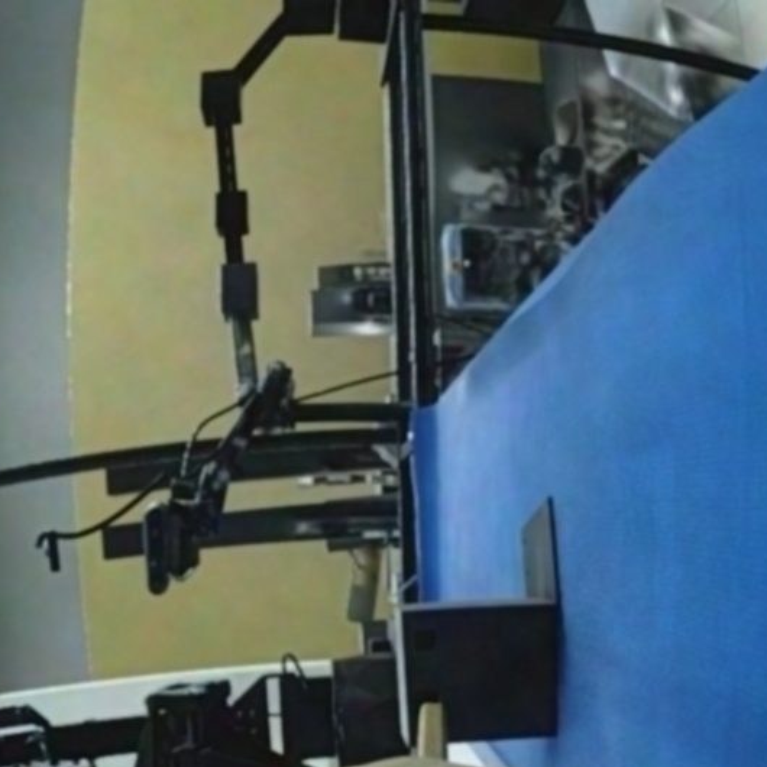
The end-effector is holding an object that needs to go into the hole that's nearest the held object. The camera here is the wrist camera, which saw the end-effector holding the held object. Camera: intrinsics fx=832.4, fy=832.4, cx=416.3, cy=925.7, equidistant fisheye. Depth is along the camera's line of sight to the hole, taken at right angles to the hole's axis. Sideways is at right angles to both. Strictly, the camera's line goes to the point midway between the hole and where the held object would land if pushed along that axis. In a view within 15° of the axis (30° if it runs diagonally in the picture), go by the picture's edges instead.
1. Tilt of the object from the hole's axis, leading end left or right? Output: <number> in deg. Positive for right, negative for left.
7
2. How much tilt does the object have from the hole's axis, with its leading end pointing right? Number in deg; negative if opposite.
7
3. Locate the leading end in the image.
[434, 719]
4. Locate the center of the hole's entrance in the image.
[428, 708]
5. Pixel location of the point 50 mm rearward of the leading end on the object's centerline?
[434, 747]
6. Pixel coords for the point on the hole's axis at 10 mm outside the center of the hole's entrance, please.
[431, 712]
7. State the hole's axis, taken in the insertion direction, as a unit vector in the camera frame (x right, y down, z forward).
[-0.12, -0.46, 0.88]
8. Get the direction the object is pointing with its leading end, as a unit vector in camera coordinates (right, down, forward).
[0.02, -0.48, 0.88]
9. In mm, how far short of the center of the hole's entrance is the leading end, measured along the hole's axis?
Can't tell exactly at this size: roughly 0 to 28 mm. A closer look would help.
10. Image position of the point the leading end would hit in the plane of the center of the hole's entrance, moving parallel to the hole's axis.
[428, 710]
